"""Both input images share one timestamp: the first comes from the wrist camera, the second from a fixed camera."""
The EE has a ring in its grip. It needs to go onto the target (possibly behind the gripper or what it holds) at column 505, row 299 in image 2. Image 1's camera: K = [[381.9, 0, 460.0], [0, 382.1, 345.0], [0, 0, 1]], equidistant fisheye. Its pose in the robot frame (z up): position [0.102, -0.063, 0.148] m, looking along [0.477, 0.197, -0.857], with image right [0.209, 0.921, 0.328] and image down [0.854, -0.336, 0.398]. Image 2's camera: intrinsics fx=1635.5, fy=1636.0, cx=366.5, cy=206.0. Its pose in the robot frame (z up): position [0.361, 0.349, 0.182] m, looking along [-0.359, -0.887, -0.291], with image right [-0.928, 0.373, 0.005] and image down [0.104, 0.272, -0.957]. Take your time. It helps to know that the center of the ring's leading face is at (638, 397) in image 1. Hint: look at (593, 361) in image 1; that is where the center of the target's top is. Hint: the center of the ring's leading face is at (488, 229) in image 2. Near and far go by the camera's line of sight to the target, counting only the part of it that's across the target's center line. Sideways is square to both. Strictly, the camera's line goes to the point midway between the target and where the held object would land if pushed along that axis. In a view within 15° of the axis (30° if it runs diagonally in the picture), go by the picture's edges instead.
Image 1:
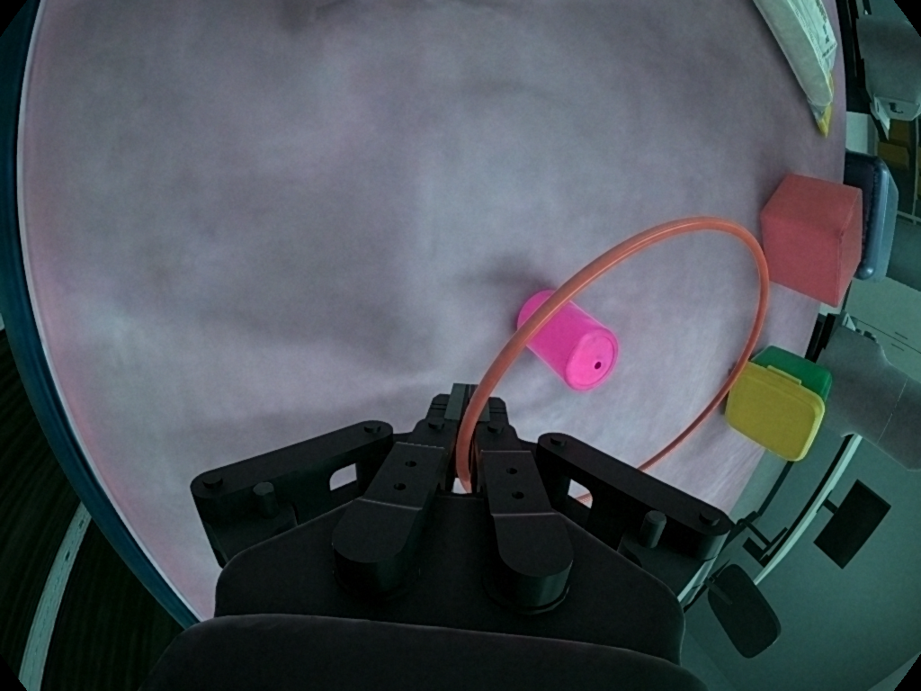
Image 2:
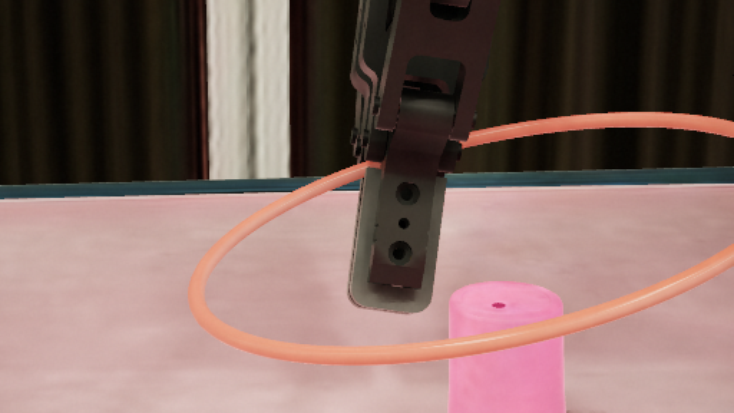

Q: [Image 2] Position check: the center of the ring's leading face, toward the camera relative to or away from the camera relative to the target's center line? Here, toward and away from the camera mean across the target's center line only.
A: toward

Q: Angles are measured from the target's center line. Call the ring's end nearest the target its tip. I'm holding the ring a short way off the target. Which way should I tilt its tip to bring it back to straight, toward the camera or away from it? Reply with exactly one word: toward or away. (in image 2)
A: toward

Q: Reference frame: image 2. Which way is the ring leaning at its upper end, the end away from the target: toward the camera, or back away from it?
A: Toward the camera

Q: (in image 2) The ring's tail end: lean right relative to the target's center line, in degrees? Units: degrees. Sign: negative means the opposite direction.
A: -13

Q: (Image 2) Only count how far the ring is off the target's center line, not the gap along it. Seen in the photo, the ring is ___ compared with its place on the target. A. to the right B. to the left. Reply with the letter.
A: B
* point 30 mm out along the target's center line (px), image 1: (643, 398)
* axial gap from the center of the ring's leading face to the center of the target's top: 20.9 mm
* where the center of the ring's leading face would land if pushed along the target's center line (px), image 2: (486, 312)
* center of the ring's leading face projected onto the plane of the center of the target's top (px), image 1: (605, 373)

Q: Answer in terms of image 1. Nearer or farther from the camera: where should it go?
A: nearer
